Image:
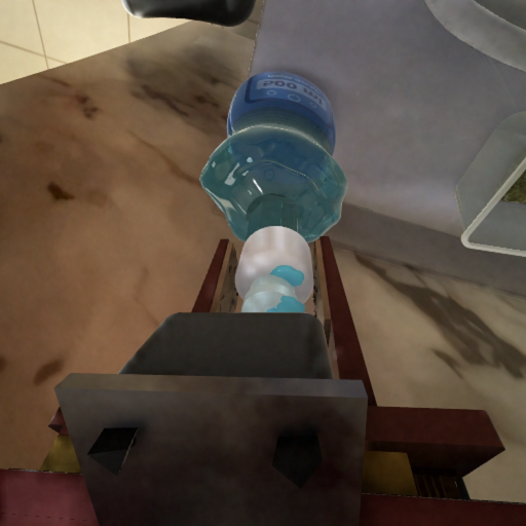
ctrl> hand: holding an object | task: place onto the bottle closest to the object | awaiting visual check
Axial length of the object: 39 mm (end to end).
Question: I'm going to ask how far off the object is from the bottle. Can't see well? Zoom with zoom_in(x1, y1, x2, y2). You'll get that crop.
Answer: zoom_in(210, 160, 410, 360)
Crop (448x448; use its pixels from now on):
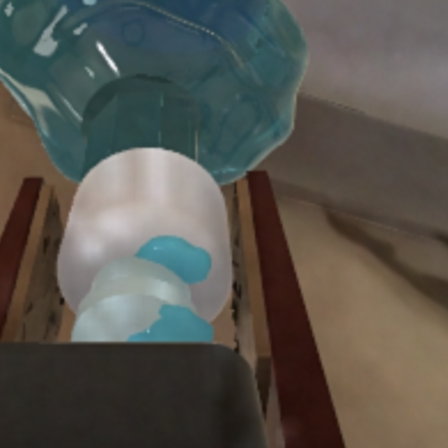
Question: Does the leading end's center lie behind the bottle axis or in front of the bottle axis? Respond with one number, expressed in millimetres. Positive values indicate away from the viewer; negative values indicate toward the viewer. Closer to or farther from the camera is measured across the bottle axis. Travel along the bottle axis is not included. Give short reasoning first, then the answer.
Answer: Leading end at [148, 219], bottle at [140, 194]
Gap along the axis ≈ 7.5 mm
Pushed straight on, it lands at [150, 194]
Its miss has a component of 0.5 px toward the viewer
Scale that way ≈ 3.6 px/mm
Offset = 0.5 / 3.6 = 0.1 mm
Final answer: -0.1
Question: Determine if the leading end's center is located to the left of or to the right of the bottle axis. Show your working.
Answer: Leading end at [148, 219], bottle at [140, 194]
Gap along the axis ≈ 7.5 mm
Pushed straight on, it lands at [150, 194]
Its miss has a component of 10.2 px to the right
Scale that way ≈ 4.78 px/mm
Offset = 10.2 / 4.78 = 2.1 mm
Final answer: Right
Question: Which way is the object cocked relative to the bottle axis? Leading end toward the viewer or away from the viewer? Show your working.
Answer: If it were straight, the object would be seen about 44° from end-on
It's seen about 30° from end-on
Its rear end leans 44 - 30 = 14° toward the viewer, so its leading end points away from the viewer
Final answer: Away
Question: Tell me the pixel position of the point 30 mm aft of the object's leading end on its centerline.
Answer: [140, 312]
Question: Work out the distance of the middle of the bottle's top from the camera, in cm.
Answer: 13.1 cm
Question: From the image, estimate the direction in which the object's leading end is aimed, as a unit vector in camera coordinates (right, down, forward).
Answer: [0.08, -0.51, 0.86]
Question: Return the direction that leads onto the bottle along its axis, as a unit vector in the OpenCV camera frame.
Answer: [0.08, -0.70, 0.71]
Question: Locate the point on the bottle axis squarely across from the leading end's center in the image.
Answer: [137, 219]
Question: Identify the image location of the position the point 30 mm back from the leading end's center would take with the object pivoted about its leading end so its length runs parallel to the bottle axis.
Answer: [140, 344]
